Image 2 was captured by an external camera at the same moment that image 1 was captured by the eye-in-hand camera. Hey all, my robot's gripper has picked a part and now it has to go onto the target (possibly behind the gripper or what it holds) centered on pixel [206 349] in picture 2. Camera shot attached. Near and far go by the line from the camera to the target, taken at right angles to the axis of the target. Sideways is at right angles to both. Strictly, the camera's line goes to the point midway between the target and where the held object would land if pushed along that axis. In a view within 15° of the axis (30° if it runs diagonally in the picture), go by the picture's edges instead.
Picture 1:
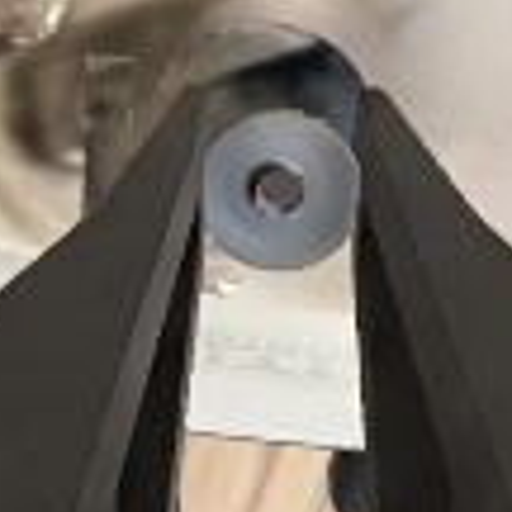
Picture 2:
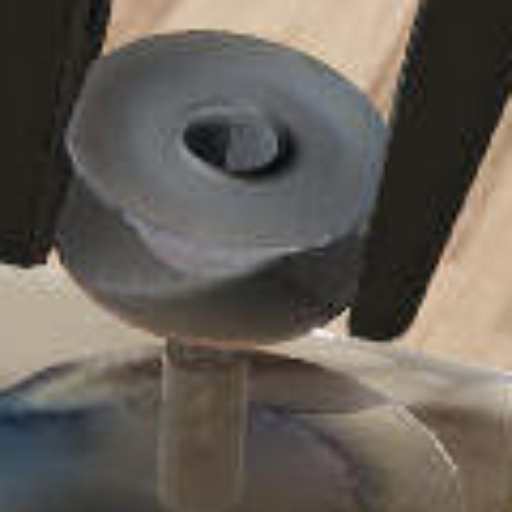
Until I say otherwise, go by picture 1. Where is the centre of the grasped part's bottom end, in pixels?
(279, 183)
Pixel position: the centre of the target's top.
(271, 159)
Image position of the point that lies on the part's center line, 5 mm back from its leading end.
(280, 189)
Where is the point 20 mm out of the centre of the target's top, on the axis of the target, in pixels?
(291, 205)
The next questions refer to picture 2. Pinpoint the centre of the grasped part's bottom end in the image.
(211, 234)
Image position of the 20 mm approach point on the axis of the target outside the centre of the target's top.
(219, 88)
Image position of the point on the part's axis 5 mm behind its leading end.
(222, 177)
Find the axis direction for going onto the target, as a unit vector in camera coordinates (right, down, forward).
[-0.11, 0.83, 0.55]
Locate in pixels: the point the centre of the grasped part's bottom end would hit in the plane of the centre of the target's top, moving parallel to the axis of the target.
(206, 342)
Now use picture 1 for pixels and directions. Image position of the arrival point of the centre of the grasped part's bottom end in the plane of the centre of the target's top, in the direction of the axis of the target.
(272, 165)
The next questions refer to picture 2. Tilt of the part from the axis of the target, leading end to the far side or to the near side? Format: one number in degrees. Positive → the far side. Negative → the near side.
+10
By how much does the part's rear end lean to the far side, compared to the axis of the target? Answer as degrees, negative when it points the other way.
-10
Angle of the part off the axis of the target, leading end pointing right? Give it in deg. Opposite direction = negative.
-6
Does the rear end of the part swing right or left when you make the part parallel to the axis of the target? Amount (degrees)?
6 degrees left
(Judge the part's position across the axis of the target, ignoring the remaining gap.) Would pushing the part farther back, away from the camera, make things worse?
Yes
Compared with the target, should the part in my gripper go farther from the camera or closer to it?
It should go closer to the camera.
